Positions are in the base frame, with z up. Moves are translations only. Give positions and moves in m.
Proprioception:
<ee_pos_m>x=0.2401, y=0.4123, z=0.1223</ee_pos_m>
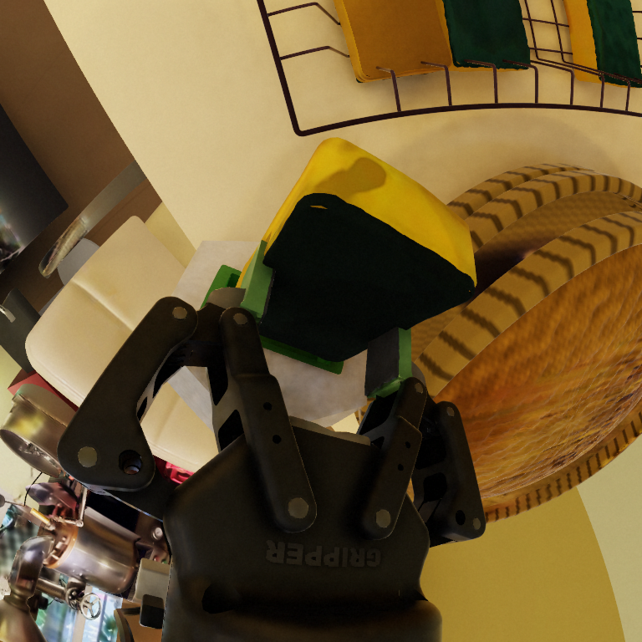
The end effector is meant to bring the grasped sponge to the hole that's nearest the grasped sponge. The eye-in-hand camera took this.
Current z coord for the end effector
0.1223
